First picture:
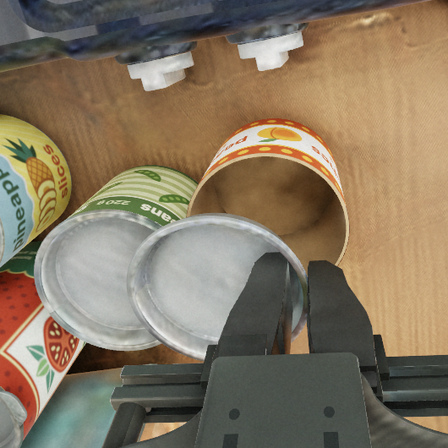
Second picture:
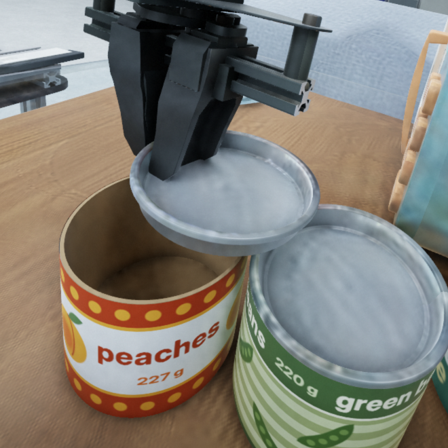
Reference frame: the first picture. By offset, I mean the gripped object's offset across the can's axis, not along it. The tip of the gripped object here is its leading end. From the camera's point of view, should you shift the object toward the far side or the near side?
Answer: The near side

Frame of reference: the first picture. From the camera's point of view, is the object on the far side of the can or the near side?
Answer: The far side

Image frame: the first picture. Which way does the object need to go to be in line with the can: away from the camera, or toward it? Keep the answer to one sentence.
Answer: It needs to go toward the camera.

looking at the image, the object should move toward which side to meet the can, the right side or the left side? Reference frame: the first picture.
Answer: the right side

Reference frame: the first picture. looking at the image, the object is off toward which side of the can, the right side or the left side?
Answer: the left side

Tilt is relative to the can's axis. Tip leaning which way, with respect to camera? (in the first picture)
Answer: Toward the camera.

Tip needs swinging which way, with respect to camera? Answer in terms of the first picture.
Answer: Away from the camera.
